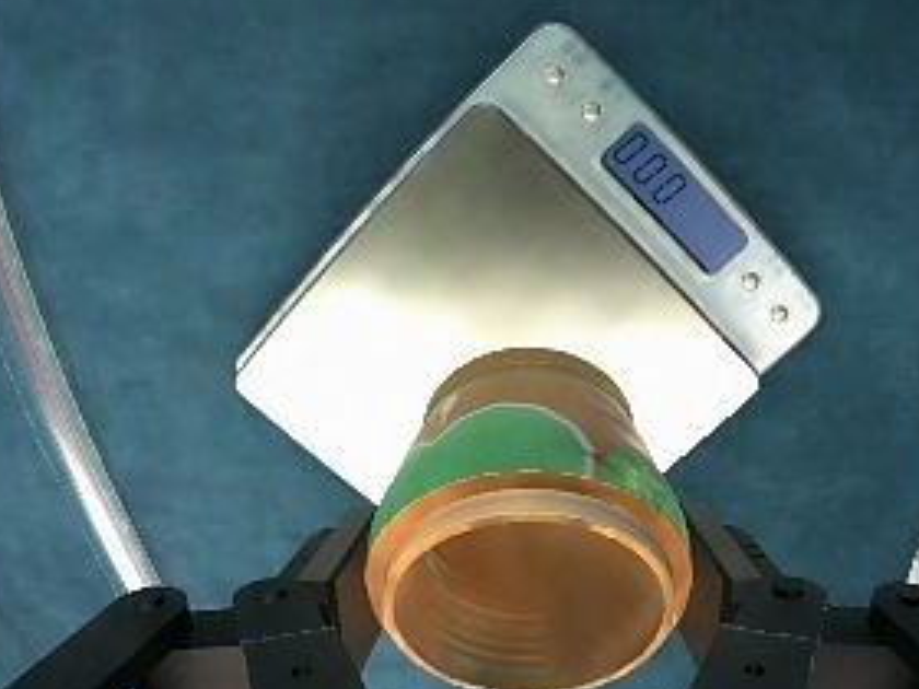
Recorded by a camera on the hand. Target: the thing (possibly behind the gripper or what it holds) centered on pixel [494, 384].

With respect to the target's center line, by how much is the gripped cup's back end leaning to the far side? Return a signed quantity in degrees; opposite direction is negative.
10
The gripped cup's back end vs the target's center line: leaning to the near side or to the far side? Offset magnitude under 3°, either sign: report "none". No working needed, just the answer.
Far side
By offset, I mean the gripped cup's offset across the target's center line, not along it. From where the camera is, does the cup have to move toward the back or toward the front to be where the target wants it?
front
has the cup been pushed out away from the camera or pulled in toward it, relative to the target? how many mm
pushed out away from the camera, 3.8 mm
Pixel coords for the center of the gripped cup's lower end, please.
(528, 437)
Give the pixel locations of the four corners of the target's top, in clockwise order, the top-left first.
(484, 92), (770, 384), (504, 604), (224, 385)
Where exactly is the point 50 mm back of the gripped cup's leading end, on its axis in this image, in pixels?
(529, 612)
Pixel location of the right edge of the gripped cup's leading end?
(634, 439)
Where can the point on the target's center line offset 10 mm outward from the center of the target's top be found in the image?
(493, 401)
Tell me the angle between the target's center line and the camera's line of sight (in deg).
24°
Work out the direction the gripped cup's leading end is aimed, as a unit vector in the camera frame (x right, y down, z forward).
[0.00, -0.56, 0.83]
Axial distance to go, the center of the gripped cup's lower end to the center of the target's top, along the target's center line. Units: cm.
1.99 cm
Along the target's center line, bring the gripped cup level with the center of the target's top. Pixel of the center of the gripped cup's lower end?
(527, 399)
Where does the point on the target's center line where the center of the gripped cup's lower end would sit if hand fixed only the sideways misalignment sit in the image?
(491, 421)
